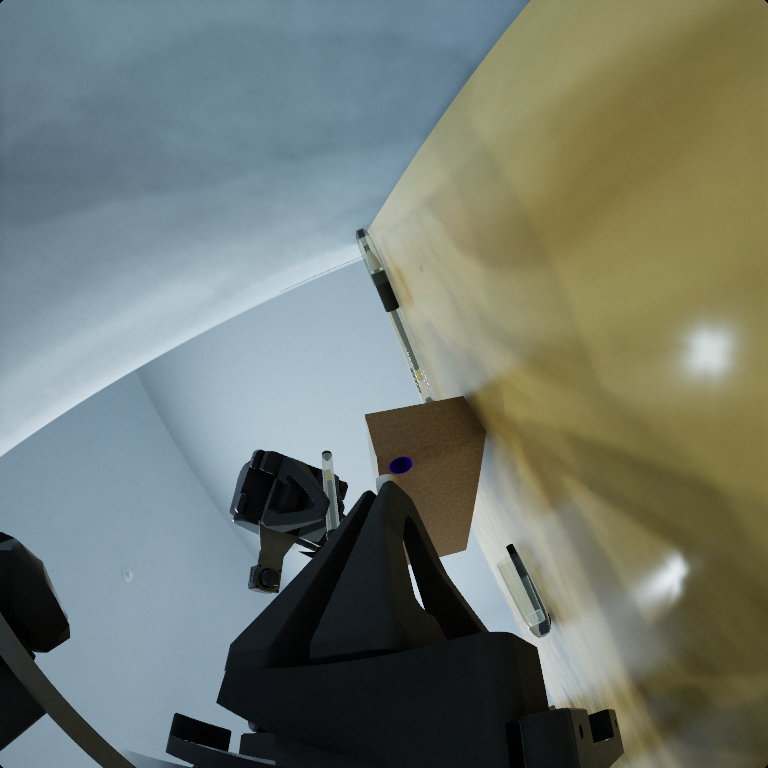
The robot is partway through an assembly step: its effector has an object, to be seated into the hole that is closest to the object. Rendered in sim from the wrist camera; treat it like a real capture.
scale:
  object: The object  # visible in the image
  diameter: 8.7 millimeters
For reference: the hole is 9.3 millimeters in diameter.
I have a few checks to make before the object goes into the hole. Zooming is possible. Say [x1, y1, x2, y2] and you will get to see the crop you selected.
[330, 420, 430, 520]
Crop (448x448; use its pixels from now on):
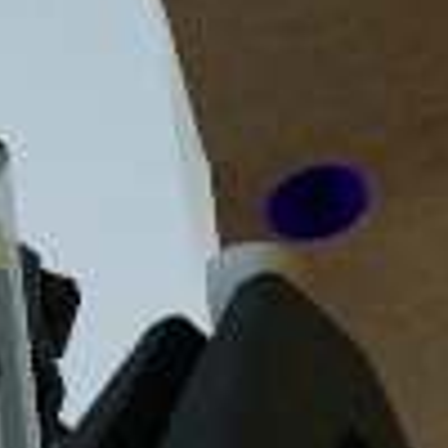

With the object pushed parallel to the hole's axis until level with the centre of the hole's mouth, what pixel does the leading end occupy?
[243, 233]

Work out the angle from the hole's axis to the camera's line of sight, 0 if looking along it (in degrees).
48 degrees

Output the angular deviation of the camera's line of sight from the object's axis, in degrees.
55 degrees

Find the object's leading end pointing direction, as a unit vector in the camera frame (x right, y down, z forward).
[-0.03, -0.64, 0.77]

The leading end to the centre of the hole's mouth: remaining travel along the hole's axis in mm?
4.8 mm

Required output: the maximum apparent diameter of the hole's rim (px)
107 px

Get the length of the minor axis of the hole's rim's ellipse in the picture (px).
71 px

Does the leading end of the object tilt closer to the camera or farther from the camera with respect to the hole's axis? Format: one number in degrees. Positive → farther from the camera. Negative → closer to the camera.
-4

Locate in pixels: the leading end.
[255, 272]

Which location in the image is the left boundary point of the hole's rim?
[267, 220]

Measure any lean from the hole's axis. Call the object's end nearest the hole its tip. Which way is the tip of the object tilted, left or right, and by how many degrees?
Right, 11 degrees

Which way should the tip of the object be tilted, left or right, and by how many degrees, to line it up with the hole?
Left, 11 degrees

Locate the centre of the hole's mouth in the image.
[318, 204]
